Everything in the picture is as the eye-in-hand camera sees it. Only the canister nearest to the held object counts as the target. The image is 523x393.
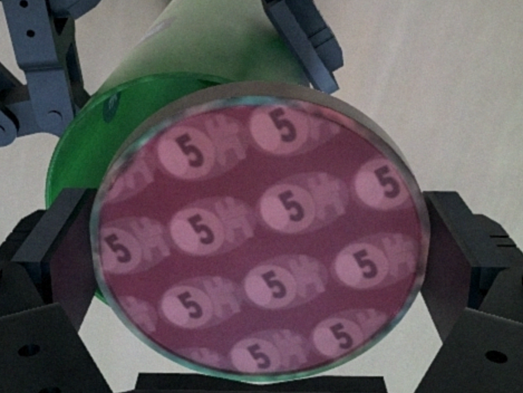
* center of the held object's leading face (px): (258, 232)
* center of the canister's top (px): (186, 212)
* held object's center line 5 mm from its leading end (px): (258, 246)
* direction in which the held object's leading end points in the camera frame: [0.03, -0.43, 0.90]
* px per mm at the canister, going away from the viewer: 3.9
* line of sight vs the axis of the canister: 27.9°
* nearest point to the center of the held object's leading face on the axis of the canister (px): (182, 231)
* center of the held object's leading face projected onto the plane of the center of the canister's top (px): (259, 213)
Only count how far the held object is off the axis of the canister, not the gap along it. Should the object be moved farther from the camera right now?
Yes
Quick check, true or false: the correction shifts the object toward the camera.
False
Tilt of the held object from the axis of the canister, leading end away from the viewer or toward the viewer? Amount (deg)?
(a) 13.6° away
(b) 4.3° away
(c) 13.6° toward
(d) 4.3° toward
d
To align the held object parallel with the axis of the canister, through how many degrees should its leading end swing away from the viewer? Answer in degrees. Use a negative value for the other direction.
4.3
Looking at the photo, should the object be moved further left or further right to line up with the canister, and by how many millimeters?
Further left, 17 mm
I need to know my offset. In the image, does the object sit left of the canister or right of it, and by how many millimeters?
Right of it, 17 mm
